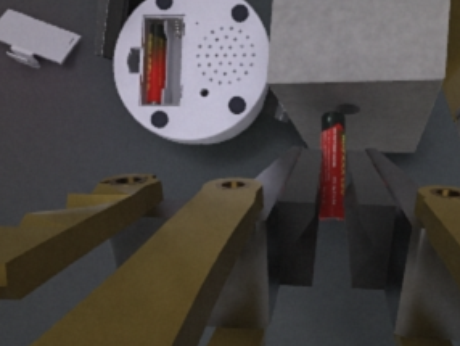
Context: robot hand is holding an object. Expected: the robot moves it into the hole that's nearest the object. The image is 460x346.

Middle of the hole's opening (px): (347, 109)
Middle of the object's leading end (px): (333, 114)
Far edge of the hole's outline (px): (346, 114)
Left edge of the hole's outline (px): (334, 108)
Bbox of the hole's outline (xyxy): [334, 103, 360, 114]
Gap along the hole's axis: 0.0058 m
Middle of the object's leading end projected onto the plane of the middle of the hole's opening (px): (334, 100)
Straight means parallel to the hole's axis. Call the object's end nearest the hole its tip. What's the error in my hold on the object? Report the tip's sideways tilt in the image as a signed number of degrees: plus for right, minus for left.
-3°
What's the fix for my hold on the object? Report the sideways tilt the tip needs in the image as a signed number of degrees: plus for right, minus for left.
3°
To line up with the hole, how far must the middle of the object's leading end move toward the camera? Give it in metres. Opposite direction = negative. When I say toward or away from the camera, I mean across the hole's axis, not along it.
-0.0077
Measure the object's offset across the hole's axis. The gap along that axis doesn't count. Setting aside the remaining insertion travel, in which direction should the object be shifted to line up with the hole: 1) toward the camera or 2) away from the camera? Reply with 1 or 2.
2
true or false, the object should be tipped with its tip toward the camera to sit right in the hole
true
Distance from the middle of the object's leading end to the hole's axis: 0.0097 m
